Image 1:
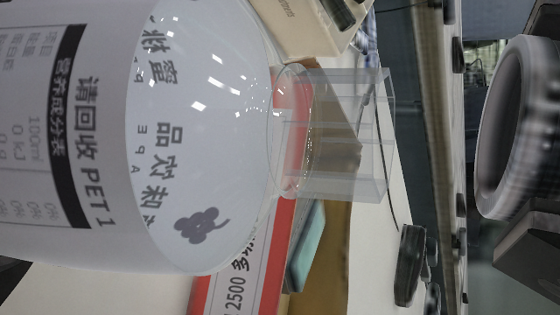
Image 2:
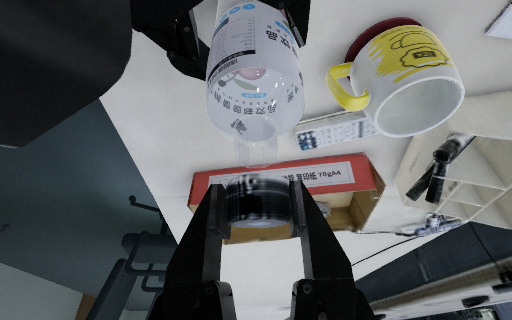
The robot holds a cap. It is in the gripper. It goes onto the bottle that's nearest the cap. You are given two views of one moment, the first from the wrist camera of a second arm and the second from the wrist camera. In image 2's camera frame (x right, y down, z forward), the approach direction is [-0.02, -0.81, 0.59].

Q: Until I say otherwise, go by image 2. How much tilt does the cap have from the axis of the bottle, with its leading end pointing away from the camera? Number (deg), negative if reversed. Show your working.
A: Leading end at x=257, y=183
20 mm back along its center line: x=258, y=223
If it were straight, that would be at x=258, y=220
The difference has a component of 3.9 px away from the camera
At about 0.83 px/mm, that's 3.9 / 0.83 = 4.7 mm
Its rear end leans asin(4.7 / 20) = 14° that way, so its leading end points towards the camera
=> -14

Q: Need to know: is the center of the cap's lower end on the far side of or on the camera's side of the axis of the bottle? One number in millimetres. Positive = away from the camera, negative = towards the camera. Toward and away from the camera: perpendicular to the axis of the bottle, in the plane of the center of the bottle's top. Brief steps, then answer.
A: Image 2: leading end at x=257, y=183, bottle at x=256, y=156
Image 1: leading end at x=497, y=127, bottle at x=385, y=135
Let g be the gap along the axis, d the offset away from image 2's camera, and s the offset to the right in image 2
s ≈ 0.2 mm
In image 2 it looks 13.7 mm out along the axis: 0.8 g + 0.6 d = 13.7
In image 1 it looks 19.0 mm out along the axis: 0.98 g + 0.16 d + 0.09 s = 19.0
Solving: g = 20.0 mm, d = -3.8 mm
=> -3.8

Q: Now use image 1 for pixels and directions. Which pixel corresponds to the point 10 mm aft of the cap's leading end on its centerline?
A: x=557, y=136

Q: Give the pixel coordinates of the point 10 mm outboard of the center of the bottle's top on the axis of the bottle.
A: x=438, y=137

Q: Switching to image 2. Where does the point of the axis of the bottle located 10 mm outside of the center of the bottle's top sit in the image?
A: x=256, y=171

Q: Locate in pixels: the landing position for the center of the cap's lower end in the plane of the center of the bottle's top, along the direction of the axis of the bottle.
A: x=256, y=152

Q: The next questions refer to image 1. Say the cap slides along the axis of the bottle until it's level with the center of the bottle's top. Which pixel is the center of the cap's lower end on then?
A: x=382, y=124

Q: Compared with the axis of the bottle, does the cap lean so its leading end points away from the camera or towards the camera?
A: Towards
